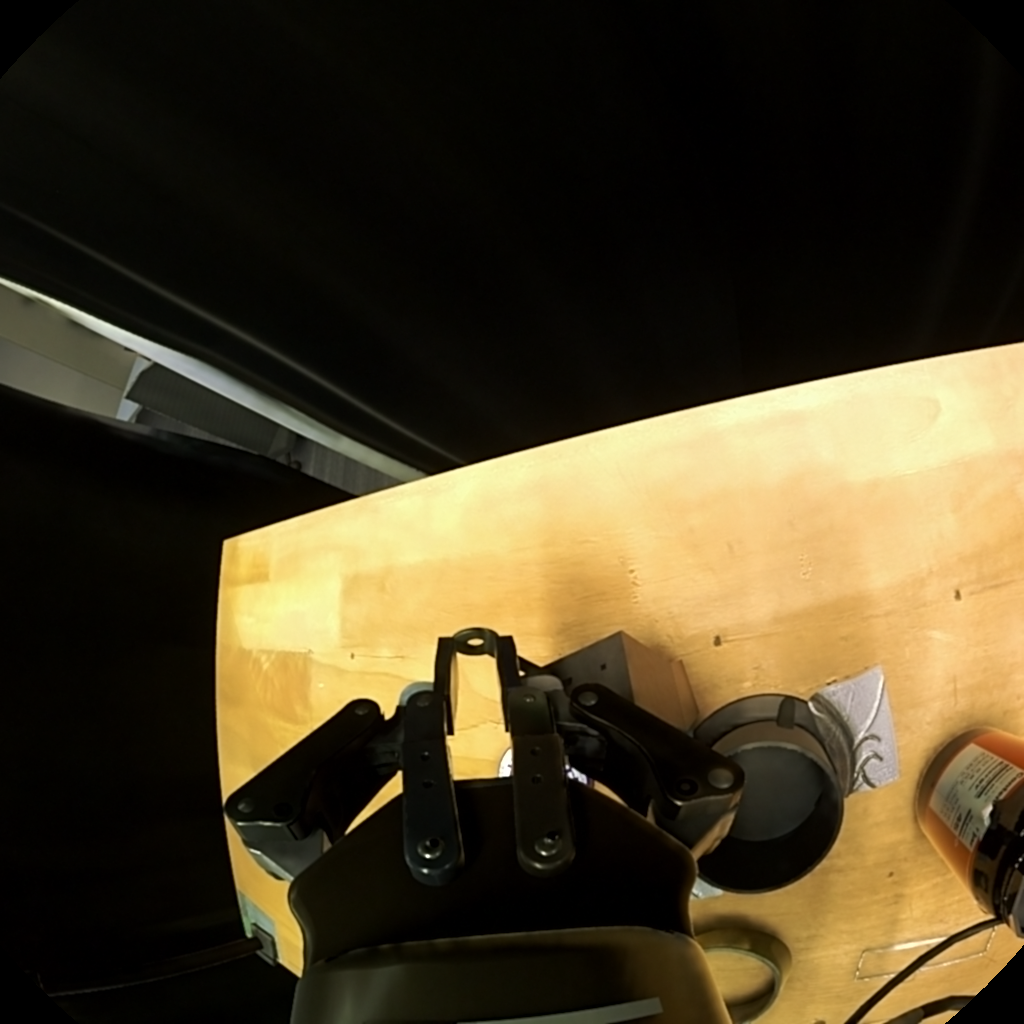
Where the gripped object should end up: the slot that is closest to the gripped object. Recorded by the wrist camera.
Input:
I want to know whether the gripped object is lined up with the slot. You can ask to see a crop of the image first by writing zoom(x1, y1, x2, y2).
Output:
zoom(490, 620, 590, 720)
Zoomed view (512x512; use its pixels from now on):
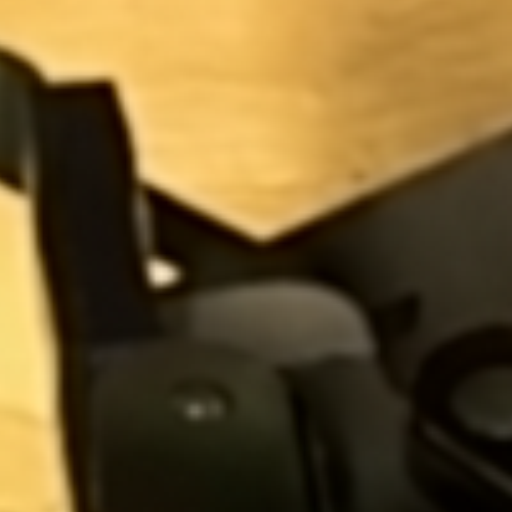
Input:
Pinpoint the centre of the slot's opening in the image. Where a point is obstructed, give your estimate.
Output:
(373, 328)
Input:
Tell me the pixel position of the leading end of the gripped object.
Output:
(286, 289)
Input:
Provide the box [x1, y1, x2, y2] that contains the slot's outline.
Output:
[325, 292, 421, 363]
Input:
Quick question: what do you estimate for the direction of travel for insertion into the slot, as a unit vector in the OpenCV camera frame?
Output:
[0.67, 0.52, 0.53]
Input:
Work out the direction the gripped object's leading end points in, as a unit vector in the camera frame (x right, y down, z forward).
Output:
[0.66, 0.52, 0.54]
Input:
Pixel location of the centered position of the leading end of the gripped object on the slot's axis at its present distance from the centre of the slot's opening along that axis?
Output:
(335, 310)
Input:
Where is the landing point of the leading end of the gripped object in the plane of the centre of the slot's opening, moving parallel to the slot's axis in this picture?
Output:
(324, 307)
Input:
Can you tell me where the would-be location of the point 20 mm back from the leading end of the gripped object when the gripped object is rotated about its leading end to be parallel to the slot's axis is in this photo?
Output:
(135, 218)
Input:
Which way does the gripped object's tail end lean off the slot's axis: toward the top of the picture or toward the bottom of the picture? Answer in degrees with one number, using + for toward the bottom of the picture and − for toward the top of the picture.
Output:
0
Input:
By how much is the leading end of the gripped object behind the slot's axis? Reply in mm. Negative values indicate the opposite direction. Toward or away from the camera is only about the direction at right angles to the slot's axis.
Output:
+6.4
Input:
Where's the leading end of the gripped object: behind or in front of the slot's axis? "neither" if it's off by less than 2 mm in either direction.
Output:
behind
